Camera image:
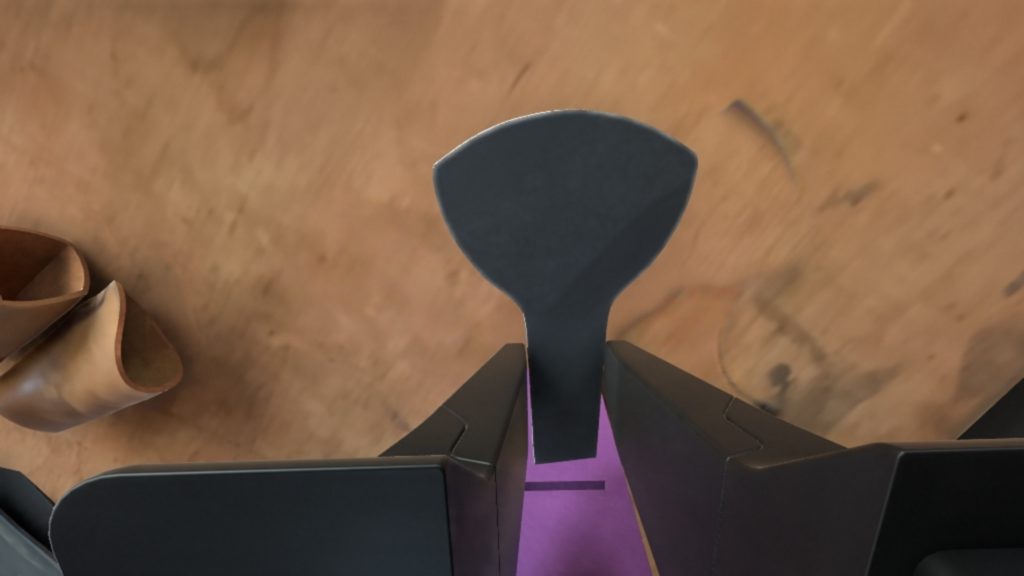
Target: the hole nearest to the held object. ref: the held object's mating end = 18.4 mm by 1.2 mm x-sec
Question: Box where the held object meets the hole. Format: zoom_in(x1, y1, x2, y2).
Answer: zoom_in(390, 100, 830, 540)
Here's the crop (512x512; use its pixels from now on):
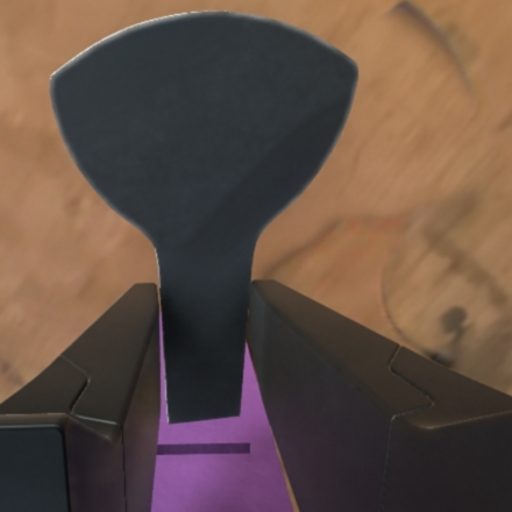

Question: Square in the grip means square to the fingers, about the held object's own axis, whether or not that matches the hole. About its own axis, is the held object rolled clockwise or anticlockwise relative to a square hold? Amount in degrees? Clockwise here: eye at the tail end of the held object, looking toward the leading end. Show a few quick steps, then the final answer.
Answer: Across its leading end, its midline runs from [167, 422] to [239, 414]
Square in the fingers, that would run from [167, 419] to [240, 417]
So it's rolled about 7° anticlockwise
So: Anticlockwise, 7°

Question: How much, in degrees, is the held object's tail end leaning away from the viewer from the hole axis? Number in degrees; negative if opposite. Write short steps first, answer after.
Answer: If it were straight, the held object would be seen about 52° from end-on
It's seen about 52° from end-on
Its tail end leans 52 - 52 = 0°
So: 0

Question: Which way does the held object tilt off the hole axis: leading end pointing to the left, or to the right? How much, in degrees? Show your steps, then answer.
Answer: Leading end at [203, 418]
50 mm back along its center line: [206, 161]
If it were straight, that would be at [204, 161]
The difference has a component of 2.2 px to the right
At about 6.22 px/mm, that's 2.2 / 6.22 = 0.4 mm
Its tail end leans asin(0.4 / 50) = 0° that way
So: 0°

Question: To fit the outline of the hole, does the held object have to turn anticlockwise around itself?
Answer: No

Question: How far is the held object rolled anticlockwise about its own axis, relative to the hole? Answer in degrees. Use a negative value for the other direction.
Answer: +8

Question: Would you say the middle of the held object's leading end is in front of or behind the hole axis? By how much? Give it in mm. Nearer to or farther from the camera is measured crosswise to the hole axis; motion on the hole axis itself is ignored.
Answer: In front, 6.3 mm

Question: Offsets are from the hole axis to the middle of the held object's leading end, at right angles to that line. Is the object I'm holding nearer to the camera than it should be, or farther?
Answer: It's nearer than it should be.
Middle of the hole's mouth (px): [201, 448]
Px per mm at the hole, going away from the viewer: 3.3
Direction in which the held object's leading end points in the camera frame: [0.03, 0.94, 0.34]
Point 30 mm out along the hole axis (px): [201, 319]
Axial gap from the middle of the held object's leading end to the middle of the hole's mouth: 12.3 mm
